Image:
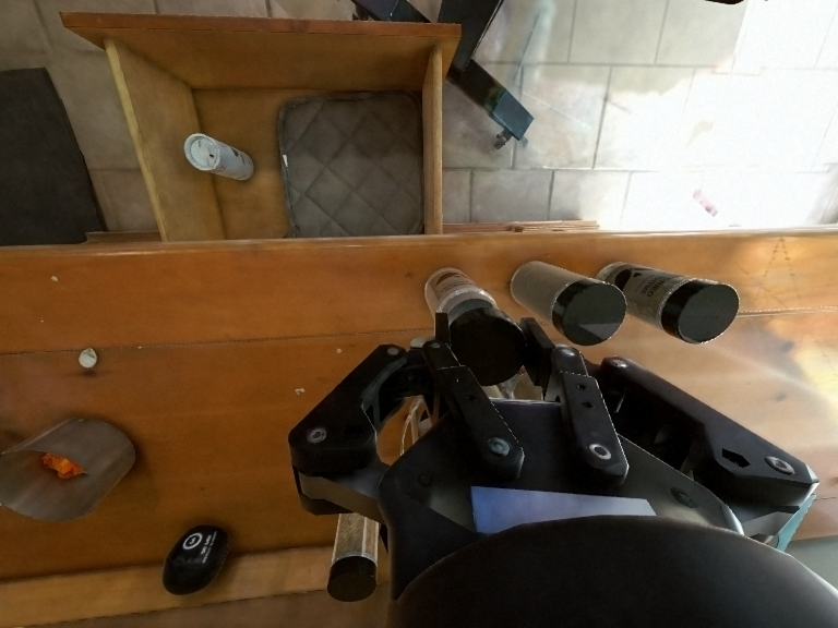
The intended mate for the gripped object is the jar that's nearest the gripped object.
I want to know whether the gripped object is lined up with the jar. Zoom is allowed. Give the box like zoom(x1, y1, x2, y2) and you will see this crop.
zoom(410, 260, 550, 400)
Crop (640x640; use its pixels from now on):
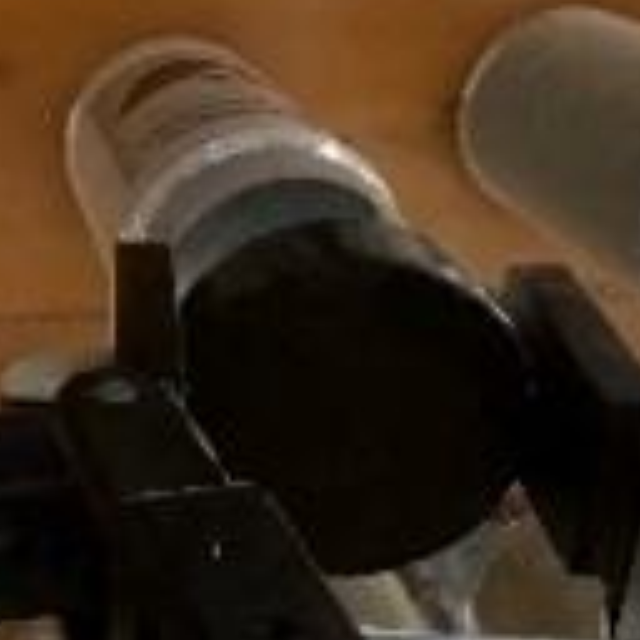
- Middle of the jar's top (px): x=287, y=305
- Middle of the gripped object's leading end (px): x=330, y=377
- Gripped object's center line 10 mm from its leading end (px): x=343, y=418
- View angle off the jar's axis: 28°
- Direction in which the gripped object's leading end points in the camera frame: [0.05, -0.40, 0.91]
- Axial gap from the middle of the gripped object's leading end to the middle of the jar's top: 18.7 mm
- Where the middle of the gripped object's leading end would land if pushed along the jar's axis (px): x=290, y=319
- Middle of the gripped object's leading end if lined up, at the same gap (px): x=327, y=362
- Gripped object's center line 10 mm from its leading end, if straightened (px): x=356, y=413

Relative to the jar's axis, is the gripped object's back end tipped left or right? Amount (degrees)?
8° left

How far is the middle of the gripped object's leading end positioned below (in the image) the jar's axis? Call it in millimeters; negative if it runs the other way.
2.1

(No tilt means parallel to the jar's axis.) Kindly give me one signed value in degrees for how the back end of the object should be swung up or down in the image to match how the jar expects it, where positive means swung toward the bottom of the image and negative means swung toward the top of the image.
-4°

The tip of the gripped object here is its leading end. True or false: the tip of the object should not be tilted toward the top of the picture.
True

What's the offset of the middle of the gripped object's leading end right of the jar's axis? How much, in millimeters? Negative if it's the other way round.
0.6
